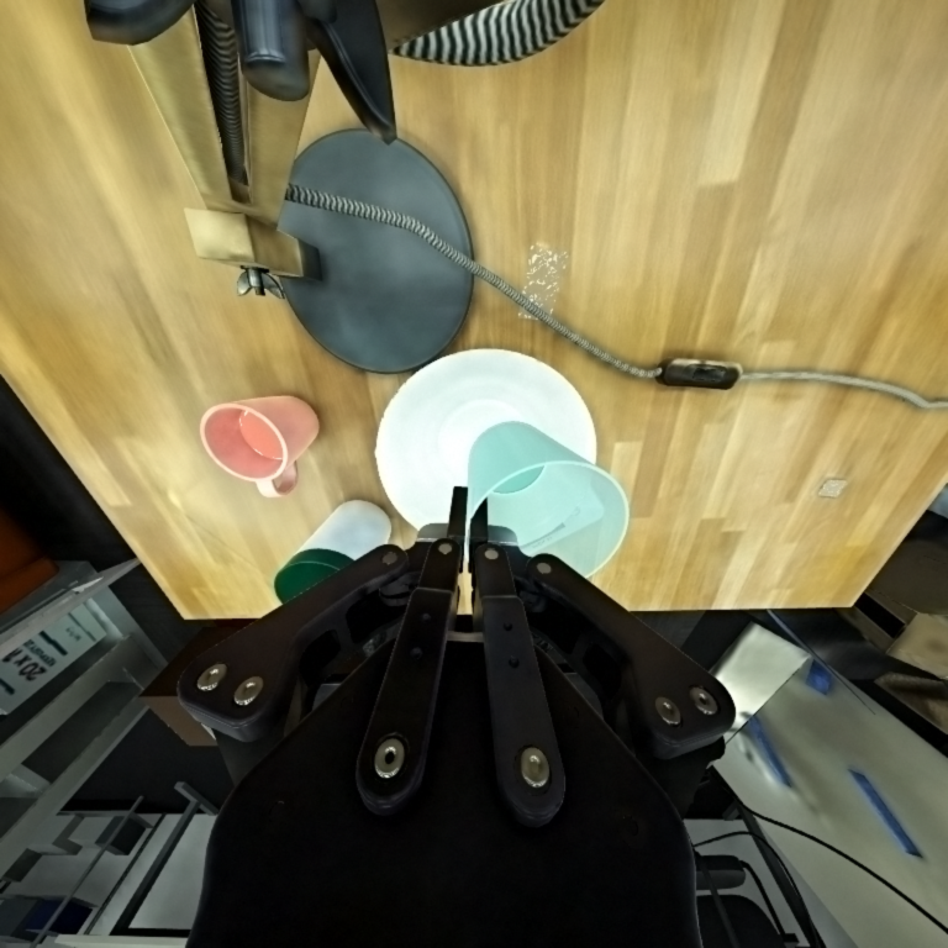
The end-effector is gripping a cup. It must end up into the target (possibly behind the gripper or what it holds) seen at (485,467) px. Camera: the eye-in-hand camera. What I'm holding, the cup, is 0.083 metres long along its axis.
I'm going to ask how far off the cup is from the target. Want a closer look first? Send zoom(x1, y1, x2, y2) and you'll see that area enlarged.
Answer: zoom(250, 230, 710, 690)
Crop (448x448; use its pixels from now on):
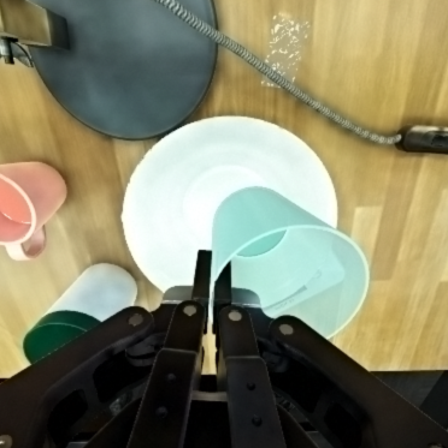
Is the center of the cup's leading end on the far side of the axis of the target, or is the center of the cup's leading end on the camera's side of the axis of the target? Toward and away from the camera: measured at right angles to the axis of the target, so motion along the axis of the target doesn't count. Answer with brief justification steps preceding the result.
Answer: Leading end at (251, 223), target at (229, 231)
Gap along the axis ≈ 4.5 mm
Pushed straight in, it lands at (250, 221)
Its miss has a component of 7.0 px towards the camera
Scale that way ≈ 1.22 px/mm
Offset = 7.0 / 1.22 = 5.7 mm
Final answer: camera's side
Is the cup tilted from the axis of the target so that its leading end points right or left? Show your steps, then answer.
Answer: Leading end at (251, 223)
50 mm back along its center line: (270, 261)
If it were straight, that would be at (259, 259)
The difference has a component of 11.8 px right
At about 1.78 px/mm, that's 11.8 / 1.78 = 6.6 mm
Its rear end leans asin(6.6 / 50) = 8° that way, so its leading end points left
Final answer: left
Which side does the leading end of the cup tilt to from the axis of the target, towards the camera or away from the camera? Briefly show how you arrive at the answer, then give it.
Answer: Leading end at (251, 223)
50 mm back along its center line: (270, 261)
If it were straight, that would be at (259, 259)
The difference has a component of 3.5 px away from the camera
At about 1.51 px/mm, that's 3.5 / 1.51 = 2.3 mm
Its rear end leans asin(2.3 / 50) = 3° that way, so its leading end points towards the camera
Final answer: towards
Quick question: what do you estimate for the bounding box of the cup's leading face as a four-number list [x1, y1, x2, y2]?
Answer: [212, 185, 289, 257]
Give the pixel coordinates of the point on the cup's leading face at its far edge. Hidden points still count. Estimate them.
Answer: (254, 256)
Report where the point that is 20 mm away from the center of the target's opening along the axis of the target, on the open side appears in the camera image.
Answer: (229, 243)
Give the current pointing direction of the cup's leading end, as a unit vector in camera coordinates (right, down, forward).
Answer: [-0.12, -0.47, 0.88]
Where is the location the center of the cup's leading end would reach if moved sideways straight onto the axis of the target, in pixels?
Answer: (229, 233)
